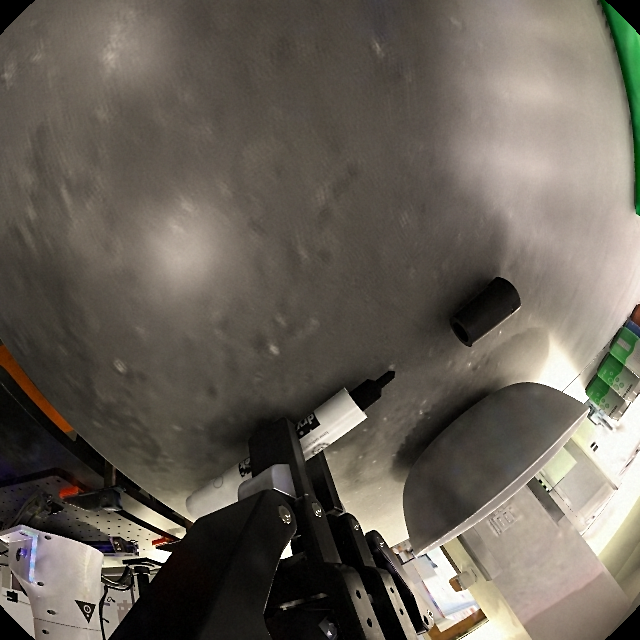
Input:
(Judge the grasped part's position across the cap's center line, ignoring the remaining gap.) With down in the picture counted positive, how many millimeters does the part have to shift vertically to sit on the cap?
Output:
3.0 mm
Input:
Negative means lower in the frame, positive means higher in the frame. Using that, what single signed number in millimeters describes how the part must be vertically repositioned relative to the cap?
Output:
-3.0 mm
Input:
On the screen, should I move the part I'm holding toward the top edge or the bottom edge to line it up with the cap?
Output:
bottom
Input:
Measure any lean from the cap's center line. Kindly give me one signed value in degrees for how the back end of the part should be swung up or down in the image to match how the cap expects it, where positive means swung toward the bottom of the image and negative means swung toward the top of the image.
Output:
-5°
